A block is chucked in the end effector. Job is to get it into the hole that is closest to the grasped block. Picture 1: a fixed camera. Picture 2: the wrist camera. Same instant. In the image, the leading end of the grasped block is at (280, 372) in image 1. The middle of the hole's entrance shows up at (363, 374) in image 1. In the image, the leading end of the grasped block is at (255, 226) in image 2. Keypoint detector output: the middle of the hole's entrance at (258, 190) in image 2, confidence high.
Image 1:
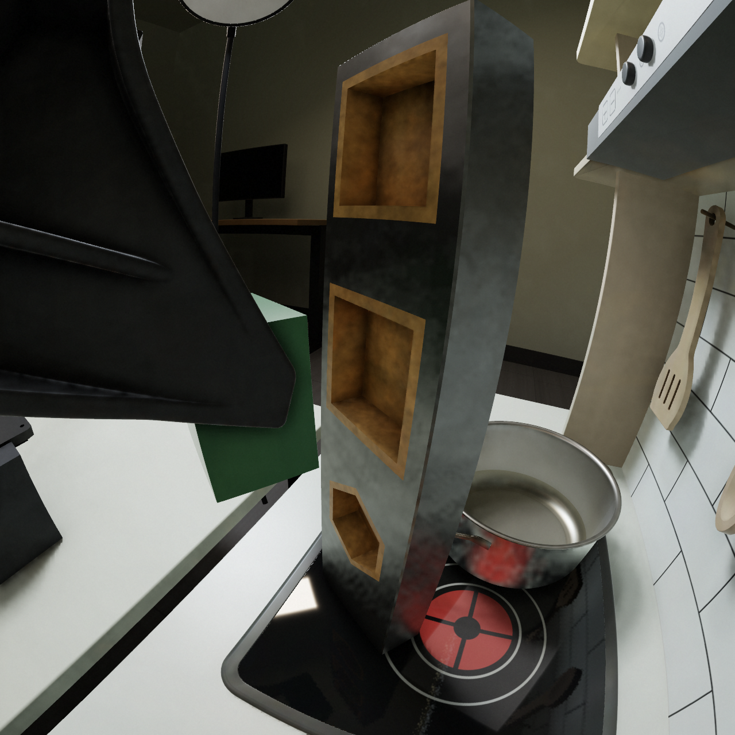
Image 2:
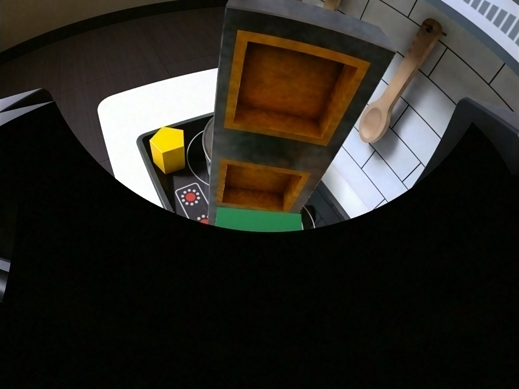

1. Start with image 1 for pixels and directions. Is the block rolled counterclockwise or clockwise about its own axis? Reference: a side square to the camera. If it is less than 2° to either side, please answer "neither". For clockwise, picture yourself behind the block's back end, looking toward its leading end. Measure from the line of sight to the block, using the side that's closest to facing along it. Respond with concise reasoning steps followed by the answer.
Across its leading end, its midline runs from (274, 301) to (288, 433)
Square to the camera, that would run from (265, 303) to (298, 440)
So it's rolled about 23° clockwise
Final answer: Clockwise

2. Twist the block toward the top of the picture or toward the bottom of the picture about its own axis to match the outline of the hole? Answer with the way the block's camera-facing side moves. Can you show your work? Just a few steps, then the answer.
Across its leading end, its midline runs from (274, 301) to (288, 433)
Matched to the hole, that would run from (276, 302) to (286, 431)
So it's rolled about 4° toward the top of the picture
Final answer: Down

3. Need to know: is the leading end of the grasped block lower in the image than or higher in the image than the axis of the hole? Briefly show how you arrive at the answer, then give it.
Leading end at (280, 372), hole at (363, 374)
Gap along the axis ≈ 25.2 mm
Pushed straight in, it lands at (362, 358)
Its miss has a component of 16.2 px toward the top of the picture
Scale that way ≈ 3.42 px/mm
Offset = 16.2 / 3.42 = 4.7 mm
Final answer: Higher

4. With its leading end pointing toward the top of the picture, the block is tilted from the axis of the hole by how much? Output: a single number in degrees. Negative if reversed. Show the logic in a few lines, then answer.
Leading end at (280, 372)
10 mm back along its center line: (244, 381)
If it were straight, that would be at (244, 378)
The difference has a component of 2.3 px toward the bottom of the picture
At about 3.99 px/mm, that's 2.3 / 3.99 = 0.6 mm
Its back end leans asin(0.6 / 10) = 3° that way, so its leading end points toward the top of the picture
Final answer: 3

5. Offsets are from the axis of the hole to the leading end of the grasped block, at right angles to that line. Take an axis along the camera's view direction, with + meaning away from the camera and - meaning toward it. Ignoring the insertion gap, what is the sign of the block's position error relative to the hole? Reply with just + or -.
-

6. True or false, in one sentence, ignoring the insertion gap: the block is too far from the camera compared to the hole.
False, it is not too far from the camera.
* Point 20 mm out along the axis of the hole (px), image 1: (300, 386)
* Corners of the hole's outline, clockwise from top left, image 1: (334, 295), (413, 330), (396, 463), (331, 402)
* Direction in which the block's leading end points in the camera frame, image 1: [0.82, -0.22, 0.52]
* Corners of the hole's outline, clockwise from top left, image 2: (227, 164), (302, 176), (283, 211), (221, 202)
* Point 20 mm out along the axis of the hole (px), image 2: (256, 221)
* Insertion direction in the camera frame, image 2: [0.06, -0.84, 0.54]
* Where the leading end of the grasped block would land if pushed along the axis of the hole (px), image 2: (258, 185)

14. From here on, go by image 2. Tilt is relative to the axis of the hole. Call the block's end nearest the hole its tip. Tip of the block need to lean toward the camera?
No

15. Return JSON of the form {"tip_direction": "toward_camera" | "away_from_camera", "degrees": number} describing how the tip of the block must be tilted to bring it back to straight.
{"tip_direction": "away_from_camera", "degrees": 3}
